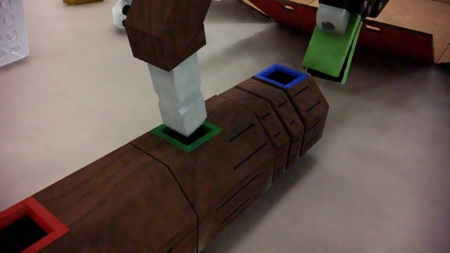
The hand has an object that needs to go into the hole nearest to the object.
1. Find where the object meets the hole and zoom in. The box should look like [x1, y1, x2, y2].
[90, 20, 280, 210]
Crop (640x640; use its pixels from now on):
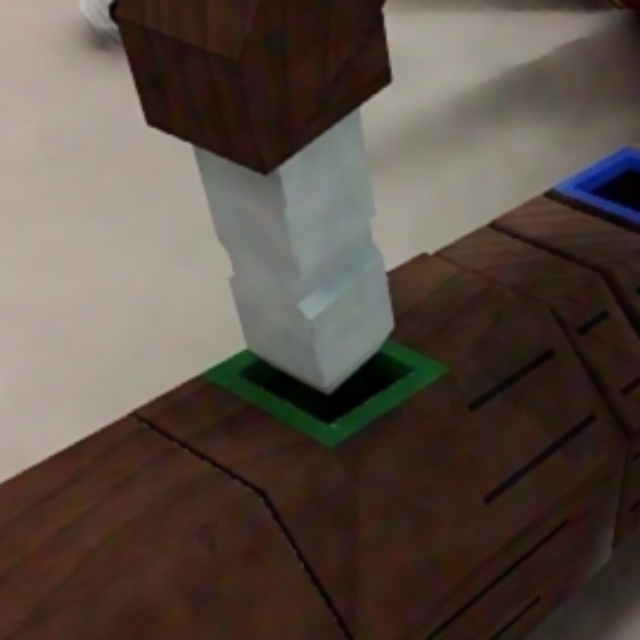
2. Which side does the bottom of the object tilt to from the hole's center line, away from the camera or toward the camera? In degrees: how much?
10 degrees away
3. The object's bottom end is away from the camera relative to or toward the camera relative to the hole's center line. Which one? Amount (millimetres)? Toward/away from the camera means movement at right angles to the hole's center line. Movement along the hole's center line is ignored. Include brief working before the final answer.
Bottom at (325, 358), hole at (326, 371)
Gap along the axis ≈ 5.1 mm
Pushed straight in, it lands at (325, 395)
Its miss has a component of 23.6 px toward the camera
Scale that way ≈ 4.84 px/mm
Offset = 23.6 / 4.84 = 4.9 mm
So: 4.9 mm toward
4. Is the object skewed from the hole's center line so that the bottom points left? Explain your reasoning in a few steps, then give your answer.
Bottom at (325, 358)
30 mm back along its center line: (278, 139)
If it were straight, that would be at (324, 111)
The difference has a component of 45.4 px left
At about 10.14 px/mm, that's 45.4 / 10.14 = 4.5 mm
Its rear end leans asin(4.5 / 30) = 9° that way, so its bottom points right
So: no
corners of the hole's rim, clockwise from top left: (241, 373), (324, 326), (410, 369), (329, 421)
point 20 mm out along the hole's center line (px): (325, 221)
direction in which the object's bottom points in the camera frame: [0.09, 0.72, 0.69]
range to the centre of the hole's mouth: 15.8 cm
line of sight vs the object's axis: 47 degrees
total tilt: 13 degrees
